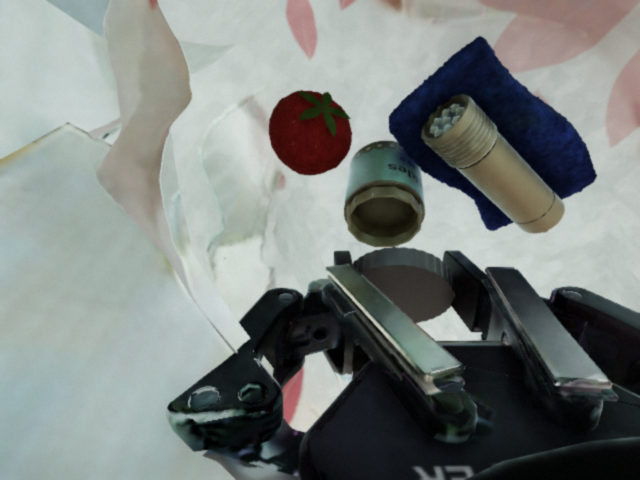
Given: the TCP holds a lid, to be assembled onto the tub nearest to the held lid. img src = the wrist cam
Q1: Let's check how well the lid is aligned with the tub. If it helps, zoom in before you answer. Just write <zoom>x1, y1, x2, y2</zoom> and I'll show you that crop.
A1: <zoom>260, 80, 490, 310</zoom>
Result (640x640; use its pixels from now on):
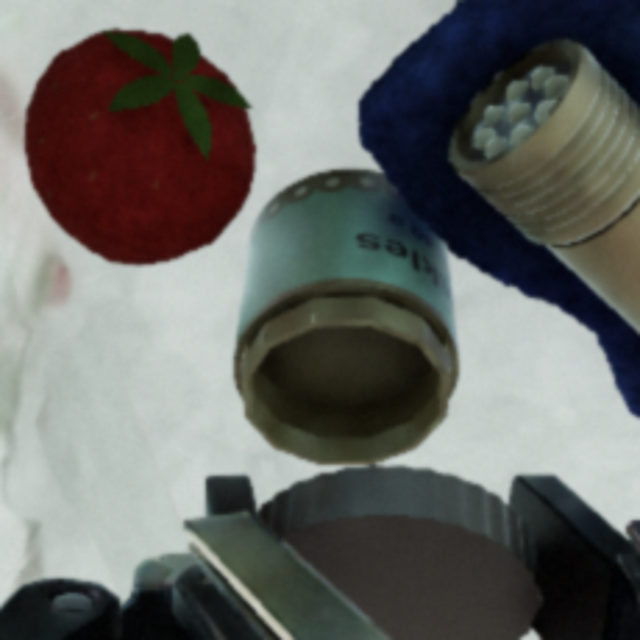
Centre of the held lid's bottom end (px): (383,557)
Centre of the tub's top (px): (343,399)
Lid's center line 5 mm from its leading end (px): (384,581)
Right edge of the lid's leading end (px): (534,561)
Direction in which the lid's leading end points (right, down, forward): [0.14, -0.74, 0.66]
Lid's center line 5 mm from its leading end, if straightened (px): (384,581)
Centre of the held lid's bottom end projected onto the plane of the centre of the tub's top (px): (379,385)

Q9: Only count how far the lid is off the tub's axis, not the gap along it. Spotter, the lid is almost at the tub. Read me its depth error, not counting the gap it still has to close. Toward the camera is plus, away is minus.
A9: +3.7 mm

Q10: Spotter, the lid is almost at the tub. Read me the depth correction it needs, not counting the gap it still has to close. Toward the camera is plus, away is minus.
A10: -3.7 mm
